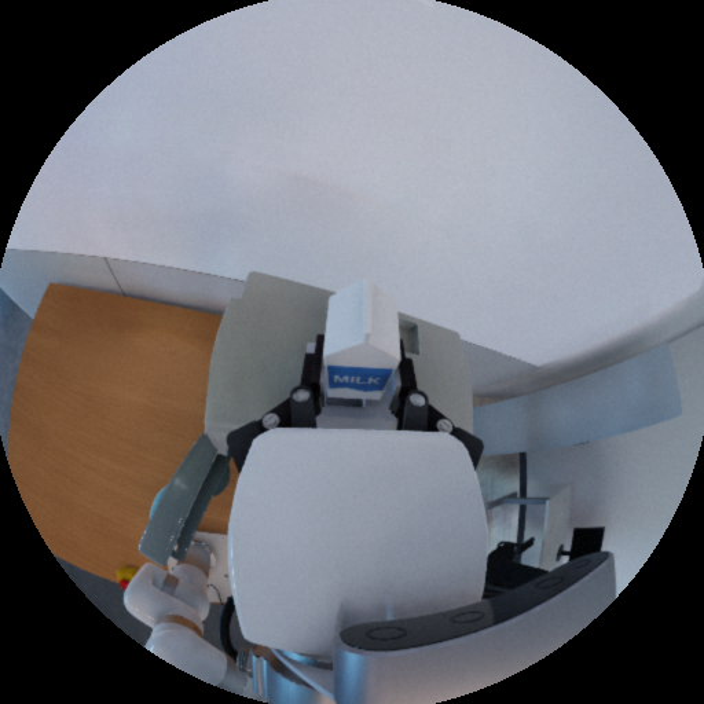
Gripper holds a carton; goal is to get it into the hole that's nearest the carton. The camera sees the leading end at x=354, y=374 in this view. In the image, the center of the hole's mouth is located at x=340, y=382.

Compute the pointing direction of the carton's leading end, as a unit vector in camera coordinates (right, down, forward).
[-0.05, 0.46, 0.88]
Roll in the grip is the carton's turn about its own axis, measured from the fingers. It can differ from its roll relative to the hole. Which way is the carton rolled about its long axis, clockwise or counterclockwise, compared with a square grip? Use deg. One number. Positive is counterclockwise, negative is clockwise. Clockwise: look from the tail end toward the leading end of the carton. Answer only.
-1
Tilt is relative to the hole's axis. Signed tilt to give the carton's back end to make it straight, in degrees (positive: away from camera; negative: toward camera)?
+4°
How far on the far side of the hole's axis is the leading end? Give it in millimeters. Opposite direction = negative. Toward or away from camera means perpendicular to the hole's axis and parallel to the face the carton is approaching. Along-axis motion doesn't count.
1.7
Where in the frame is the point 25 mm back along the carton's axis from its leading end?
x=357, y=361
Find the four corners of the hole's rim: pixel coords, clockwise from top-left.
x=318, y=358, x=366, y=361, x=365, y=407, x=312, y=403
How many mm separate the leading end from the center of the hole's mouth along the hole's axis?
Hard to tell from this far: probably 0 to 17 mm. A closer look would help.
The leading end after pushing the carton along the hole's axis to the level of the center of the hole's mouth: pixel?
x=353, y=381
